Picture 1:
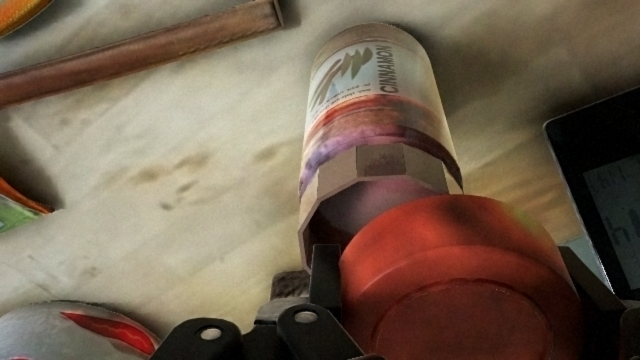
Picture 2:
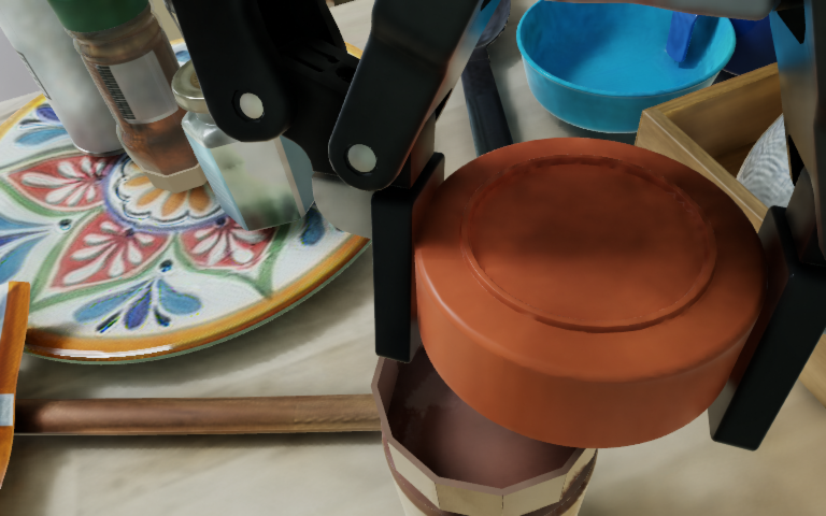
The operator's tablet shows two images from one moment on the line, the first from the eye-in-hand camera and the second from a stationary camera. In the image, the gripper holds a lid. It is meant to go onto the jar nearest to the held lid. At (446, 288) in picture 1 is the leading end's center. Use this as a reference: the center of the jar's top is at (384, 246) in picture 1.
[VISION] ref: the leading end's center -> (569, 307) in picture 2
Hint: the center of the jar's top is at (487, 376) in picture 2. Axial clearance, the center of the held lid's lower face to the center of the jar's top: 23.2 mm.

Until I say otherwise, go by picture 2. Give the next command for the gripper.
Swing the lid's back end 4° nearer to the camera, pivoting on its leading end. Move the lid 15.2 mm to the left and 4.2 mm nearer to the camera. Then push it straight on.
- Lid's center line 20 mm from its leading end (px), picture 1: (459, 346)
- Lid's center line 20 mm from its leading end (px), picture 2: (583, 232)
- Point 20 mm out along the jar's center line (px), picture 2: (487, 326)
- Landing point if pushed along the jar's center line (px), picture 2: (558, 367)
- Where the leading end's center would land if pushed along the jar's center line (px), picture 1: (435, 231)
